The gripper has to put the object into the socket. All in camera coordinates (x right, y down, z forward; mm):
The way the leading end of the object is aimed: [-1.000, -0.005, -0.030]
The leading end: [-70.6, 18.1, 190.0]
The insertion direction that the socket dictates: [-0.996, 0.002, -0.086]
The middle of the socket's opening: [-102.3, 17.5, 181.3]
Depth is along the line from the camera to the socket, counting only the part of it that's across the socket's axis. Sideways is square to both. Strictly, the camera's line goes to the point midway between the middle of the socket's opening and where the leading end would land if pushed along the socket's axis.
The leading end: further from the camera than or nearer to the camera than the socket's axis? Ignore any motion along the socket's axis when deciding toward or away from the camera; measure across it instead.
Further
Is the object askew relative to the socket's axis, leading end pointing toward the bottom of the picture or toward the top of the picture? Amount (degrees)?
1° up
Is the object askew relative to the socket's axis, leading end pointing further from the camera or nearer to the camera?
Further
